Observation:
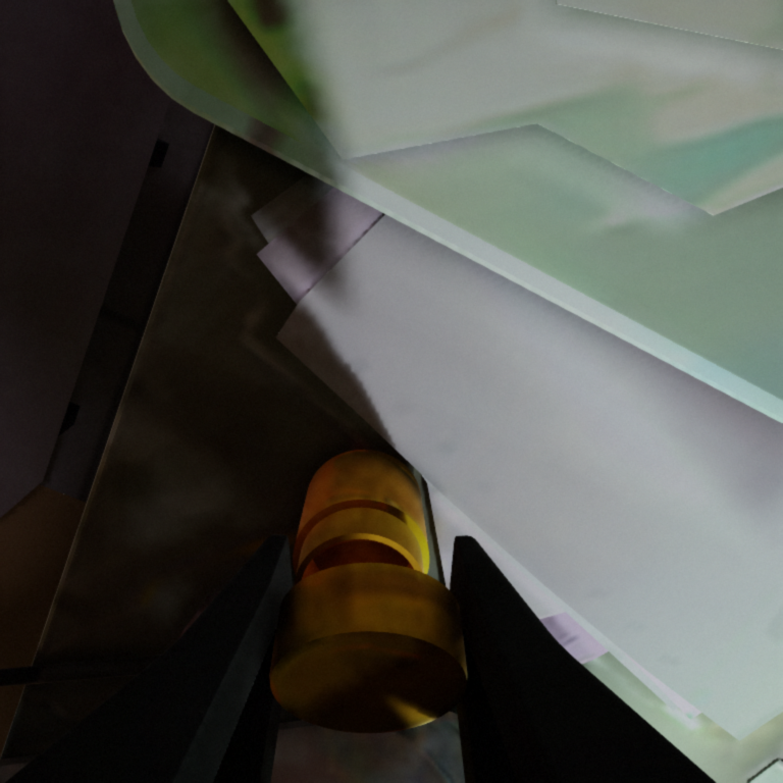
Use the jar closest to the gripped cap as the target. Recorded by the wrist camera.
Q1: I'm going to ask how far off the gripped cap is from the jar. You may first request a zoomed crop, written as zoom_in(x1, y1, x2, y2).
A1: zoom_in(230, 410, 580, 760)
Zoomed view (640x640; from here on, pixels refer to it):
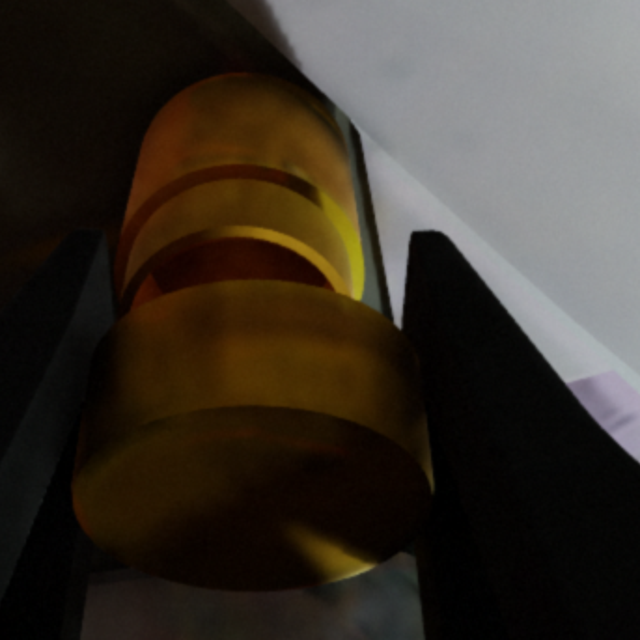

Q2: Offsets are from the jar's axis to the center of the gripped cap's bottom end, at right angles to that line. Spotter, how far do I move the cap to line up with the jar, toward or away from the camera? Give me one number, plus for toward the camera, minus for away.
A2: -6.7 mm

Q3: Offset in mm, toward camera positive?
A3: 6.7 mm

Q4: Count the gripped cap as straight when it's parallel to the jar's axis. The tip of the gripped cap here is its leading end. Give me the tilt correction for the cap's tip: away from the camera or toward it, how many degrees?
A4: Away from the camera, 20°

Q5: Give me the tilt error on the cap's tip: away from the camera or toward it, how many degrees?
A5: Toward the camera, 20°

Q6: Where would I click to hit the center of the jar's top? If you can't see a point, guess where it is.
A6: [236, 332]

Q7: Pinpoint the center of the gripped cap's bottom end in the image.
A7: [255, 384]

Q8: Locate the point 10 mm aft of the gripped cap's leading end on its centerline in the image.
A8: [253, 497]

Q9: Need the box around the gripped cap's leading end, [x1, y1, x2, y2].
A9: [88, 279, 421, 473]

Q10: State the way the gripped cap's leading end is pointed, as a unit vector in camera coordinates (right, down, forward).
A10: [-0.01, -0.60, 0.80]

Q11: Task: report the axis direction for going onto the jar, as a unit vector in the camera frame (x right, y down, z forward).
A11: [-0.02, -0.30, 0.95]

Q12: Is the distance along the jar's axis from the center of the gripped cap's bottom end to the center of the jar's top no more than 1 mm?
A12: no

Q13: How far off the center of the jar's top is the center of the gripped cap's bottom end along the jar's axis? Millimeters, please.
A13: 16.8 mm

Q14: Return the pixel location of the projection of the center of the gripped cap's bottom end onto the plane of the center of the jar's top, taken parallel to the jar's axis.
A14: [257, 275]

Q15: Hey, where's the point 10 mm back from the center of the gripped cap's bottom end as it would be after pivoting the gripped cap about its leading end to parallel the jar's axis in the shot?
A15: [253, 467]

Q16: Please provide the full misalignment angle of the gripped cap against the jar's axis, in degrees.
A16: 20
